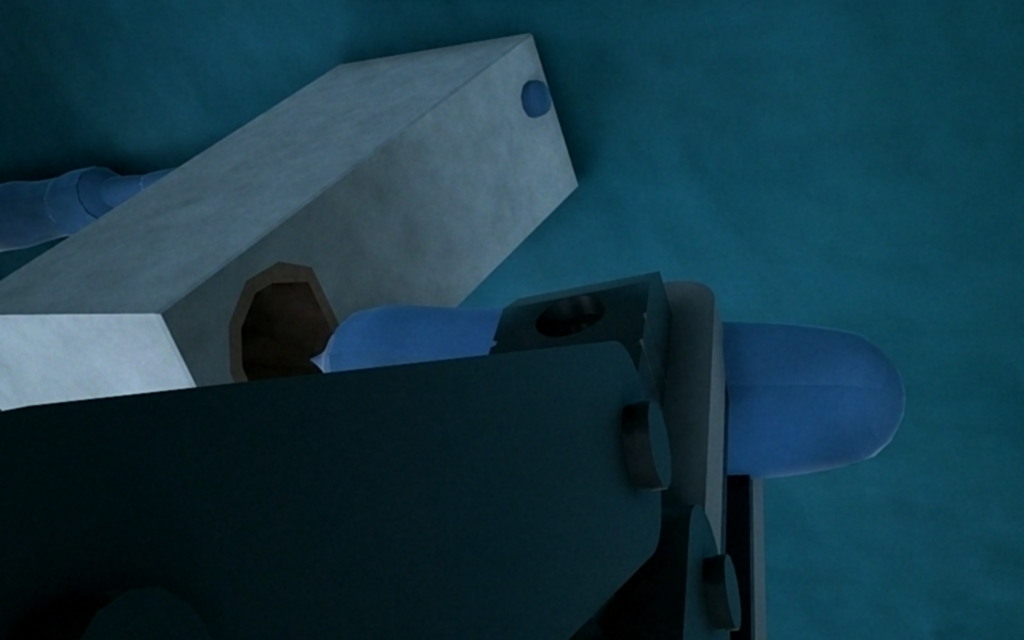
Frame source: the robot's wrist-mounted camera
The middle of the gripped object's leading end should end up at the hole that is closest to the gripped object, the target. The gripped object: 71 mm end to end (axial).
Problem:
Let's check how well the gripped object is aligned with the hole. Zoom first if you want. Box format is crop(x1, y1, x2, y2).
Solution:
crop(90, 240, 370, 520)
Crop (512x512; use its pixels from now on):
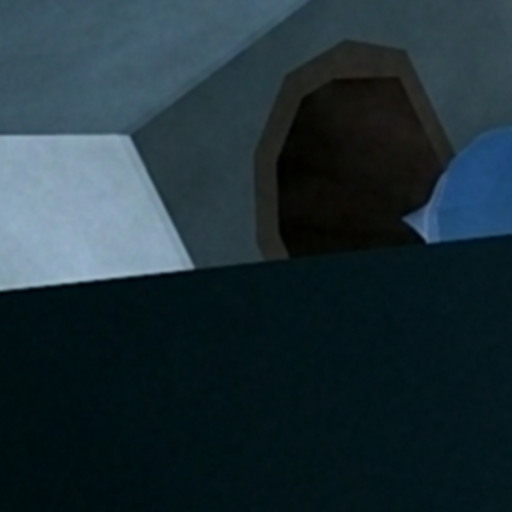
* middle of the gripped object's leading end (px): (401, 218)
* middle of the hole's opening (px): (369, 193)
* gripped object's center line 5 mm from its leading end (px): (460, 224)
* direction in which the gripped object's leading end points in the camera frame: [-0.86, -0.07, 0.51]
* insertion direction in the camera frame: [-0.82, 0.00, 0.57]
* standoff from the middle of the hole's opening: 7.2 mm
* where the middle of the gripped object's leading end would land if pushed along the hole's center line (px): (325, 216)
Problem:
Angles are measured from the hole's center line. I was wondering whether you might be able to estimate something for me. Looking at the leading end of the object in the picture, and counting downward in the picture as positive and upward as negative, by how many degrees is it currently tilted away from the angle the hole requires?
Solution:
-4°
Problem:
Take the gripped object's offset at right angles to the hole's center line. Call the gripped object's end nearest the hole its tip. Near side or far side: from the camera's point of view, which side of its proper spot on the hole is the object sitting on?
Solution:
Near side
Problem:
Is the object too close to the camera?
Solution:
Yes.
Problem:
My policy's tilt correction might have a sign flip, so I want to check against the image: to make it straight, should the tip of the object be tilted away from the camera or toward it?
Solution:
The tip should be tilted away from the camera.
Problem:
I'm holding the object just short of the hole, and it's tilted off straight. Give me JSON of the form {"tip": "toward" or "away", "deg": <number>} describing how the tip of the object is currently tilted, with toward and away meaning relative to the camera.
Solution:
{"tip": "toward", "deg": 4}
